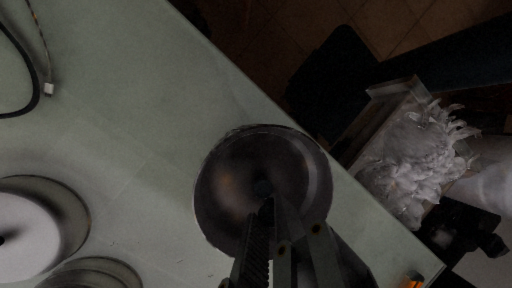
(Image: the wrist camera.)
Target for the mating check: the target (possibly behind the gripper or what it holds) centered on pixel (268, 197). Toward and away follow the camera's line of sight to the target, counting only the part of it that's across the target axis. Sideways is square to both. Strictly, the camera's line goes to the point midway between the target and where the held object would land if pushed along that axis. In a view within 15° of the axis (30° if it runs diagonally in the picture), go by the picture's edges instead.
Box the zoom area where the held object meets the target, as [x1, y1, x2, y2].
[150, 8, 430, 288]
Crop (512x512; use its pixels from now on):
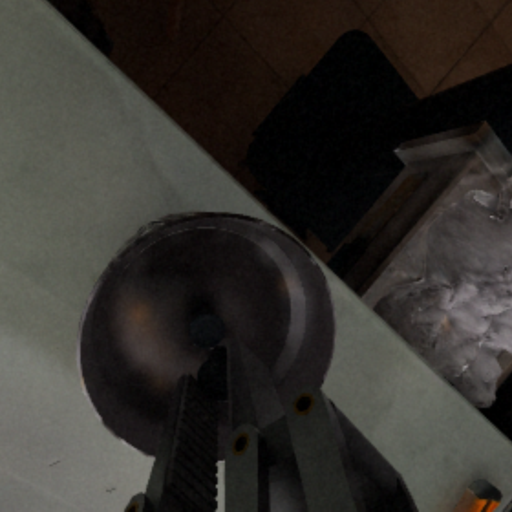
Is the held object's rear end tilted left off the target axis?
yes
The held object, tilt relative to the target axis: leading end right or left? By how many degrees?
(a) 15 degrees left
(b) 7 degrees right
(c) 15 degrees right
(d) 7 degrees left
c
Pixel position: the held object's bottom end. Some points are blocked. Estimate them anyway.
[221, 358]
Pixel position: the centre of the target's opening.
[217, 347]
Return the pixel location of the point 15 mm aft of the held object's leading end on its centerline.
[222, 378]
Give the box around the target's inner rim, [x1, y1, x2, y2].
[82, 218, 333, 461]
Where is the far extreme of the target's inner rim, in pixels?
[264, 443]
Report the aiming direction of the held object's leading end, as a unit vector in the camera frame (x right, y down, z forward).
[0.07, -0.25, 0.97]
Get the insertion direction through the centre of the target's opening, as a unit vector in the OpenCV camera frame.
[-0.16, -0.14, 0.98]
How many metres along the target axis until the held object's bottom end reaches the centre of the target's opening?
0.013 m
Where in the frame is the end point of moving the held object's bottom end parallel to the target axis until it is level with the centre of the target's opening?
[215, 347]
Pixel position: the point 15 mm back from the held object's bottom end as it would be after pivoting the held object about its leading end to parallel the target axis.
[229, 375]
